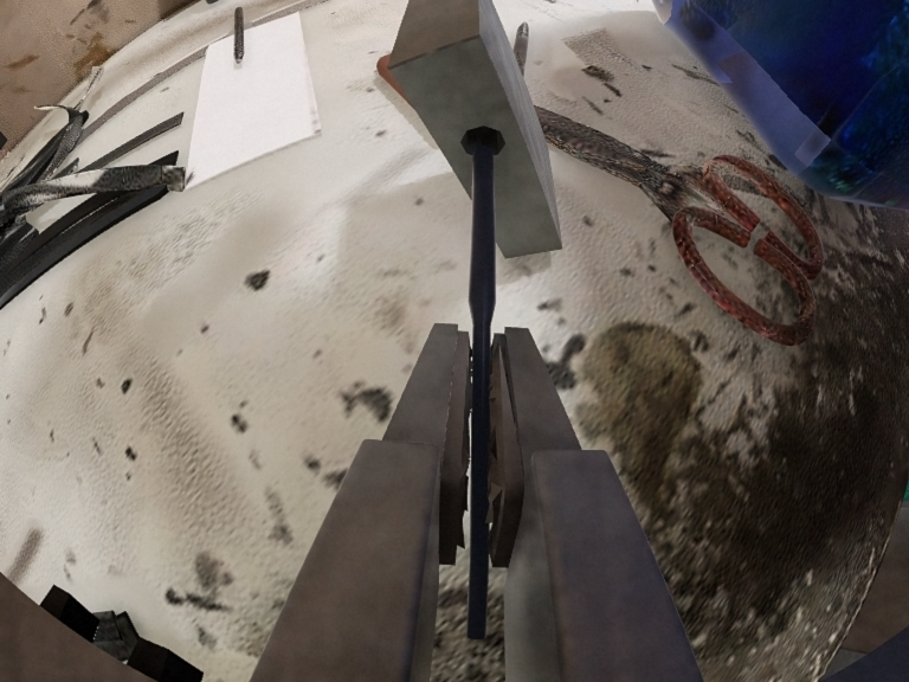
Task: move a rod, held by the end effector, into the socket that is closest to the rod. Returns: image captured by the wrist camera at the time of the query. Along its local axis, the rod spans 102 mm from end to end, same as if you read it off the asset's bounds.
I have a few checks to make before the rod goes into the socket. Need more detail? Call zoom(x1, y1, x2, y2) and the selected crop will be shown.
zoom(420, 90, 560, 230)
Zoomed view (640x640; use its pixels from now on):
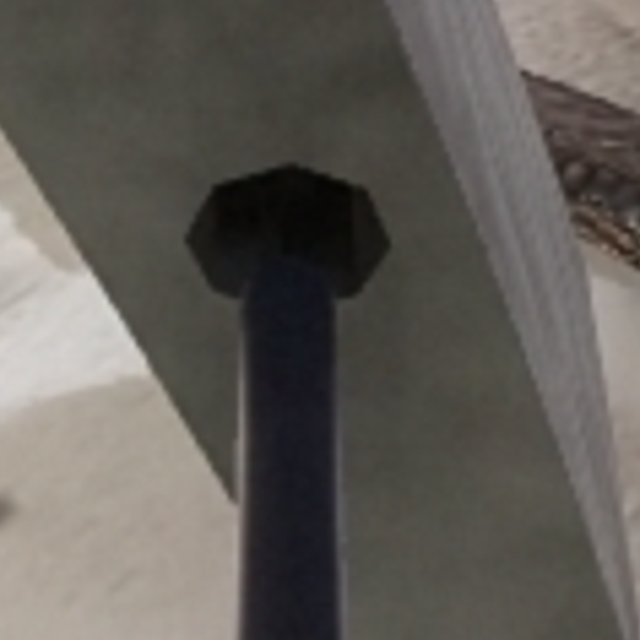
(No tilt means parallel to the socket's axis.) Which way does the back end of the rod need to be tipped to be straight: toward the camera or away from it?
The back end needs to be tipped away from the camera.
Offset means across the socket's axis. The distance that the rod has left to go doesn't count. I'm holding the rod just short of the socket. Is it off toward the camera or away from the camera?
It's off away from the camera.
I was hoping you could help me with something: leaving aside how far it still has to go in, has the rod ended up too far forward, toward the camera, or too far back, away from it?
back
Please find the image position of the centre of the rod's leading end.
[288, 292]
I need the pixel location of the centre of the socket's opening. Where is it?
[288, 241]
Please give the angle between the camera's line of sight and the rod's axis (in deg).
35°
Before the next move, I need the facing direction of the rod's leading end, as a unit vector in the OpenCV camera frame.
[0.04, -0.88, 0.48]
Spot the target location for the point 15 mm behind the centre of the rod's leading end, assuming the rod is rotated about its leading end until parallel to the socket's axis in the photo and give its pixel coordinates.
[291, 488]
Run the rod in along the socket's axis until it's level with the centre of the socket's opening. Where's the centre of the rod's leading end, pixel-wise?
[287, 263]
